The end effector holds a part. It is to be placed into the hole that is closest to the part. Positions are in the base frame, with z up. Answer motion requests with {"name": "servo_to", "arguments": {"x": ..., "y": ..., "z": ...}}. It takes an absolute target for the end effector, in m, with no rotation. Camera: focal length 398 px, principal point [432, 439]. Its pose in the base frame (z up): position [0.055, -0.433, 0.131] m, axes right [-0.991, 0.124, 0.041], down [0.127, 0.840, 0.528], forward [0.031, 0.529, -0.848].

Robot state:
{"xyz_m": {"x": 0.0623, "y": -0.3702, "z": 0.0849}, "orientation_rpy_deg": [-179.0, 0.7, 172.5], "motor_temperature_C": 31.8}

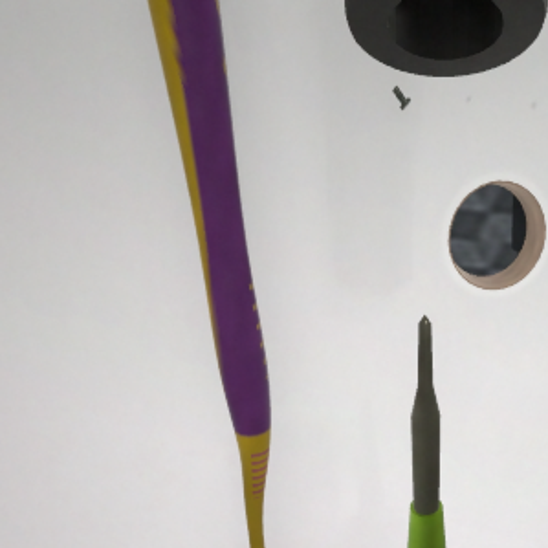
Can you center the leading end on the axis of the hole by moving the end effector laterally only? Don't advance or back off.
{"name": "servo_to", "arguments": {"x": 0.0603, "y": -0.3690, "z": 0.0805}}

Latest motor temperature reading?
31.8 C
